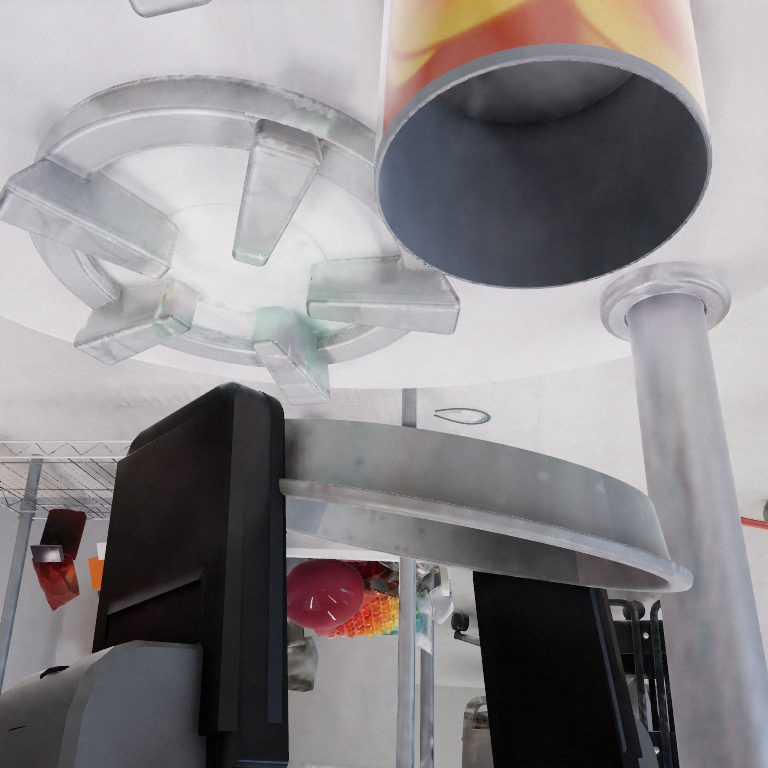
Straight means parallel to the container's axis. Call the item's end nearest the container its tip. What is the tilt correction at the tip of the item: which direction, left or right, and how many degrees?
Left, 9°

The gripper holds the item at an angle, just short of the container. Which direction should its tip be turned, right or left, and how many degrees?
Left, 9 degrees

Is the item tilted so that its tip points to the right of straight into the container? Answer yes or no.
yes

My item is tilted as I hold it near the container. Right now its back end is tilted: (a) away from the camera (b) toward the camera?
a

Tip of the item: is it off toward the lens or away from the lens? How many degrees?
Toward the lens, 11°

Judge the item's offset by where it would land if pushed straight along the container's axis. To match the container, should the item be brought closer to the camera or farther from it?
Farther

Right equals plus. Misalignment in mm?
-15.8 mm

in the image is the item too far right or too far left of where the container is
too far left
